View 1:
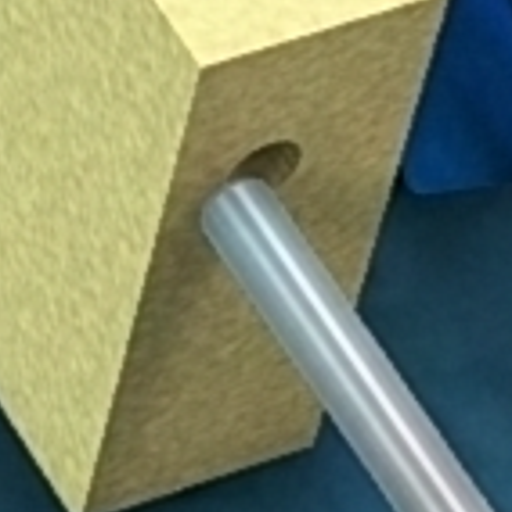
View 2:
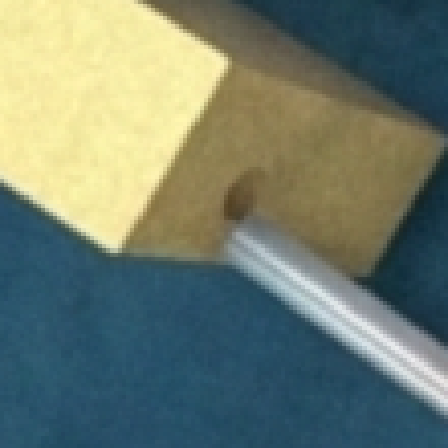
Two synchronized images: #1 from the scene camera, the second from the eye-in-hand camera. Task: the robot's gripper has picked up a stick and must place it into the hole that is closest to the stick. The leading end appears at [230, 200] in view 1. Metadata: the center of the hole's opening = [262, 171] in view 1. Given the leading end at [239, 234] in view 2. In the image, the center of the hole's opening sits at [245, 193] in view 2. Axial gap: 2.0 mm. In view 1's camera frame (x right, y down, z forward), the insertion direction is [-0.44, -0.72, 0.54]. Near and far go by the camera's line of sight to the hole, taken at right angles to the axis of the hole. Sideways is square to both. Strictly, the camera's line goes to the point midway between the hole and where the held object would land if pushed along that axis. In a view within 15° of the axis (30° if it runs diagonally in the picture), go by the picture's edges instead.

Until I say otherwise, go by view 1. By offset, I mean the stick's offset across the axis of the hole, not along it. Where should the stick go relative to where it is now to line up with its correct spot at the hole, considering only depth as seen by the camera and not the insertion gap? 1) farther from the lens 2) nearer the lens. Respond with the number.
1
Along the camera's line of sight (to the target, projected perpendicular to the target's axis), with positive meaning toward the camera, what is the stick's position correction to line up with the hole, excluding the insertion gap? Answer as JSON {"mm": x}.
{"mm": -2.4}
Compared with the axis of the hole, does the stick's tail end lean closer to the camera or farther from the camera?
Closer
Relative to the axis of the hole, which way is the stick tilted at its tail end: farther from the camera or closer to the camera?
Closer
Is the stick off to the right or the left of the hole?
It's off to the left.
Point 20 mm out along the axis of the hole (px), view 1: [393, 363]
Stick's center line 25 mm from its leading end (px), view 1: [390, 432]
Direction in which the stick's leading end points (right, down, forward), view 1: [-0.42, -0.69, 0.60]
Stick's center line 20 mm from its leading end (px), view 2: [384, 338]
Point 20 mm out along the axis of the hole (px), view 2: [399, 292]
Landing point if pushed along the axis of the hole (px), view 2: [224, 224]
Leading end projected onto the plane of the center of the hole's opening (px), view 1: [218, 181]
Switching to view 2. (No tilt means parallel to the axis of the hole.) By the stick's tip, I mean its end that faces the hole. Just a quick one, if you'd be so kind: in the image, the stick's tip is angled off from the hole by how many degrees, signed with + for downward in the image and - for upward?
-3°
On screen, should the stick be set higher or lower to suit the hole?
higher
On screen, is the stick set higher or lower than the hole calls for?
lower
